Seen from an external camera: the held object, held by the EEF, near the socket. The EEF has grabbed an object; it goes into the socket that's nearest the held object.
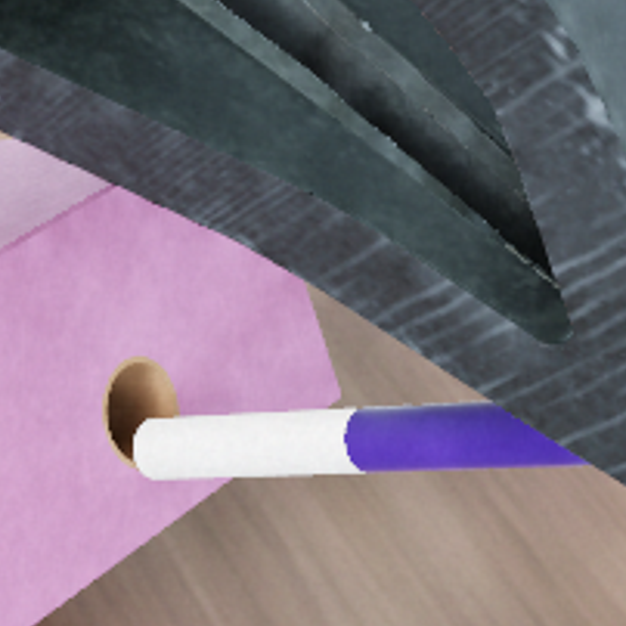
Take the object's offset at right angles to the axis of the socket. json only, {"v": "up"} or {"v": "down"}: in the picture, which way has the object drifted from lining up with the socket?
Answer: {"v": "down"}
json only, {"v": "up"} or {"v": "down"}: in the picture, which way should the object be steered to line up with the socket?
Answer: {"v": "up"}
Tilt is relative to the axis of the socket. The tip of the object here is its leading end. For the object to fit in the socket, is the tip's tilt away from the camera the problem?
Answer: Yes
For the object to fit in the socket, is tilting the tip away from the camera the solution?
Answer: No
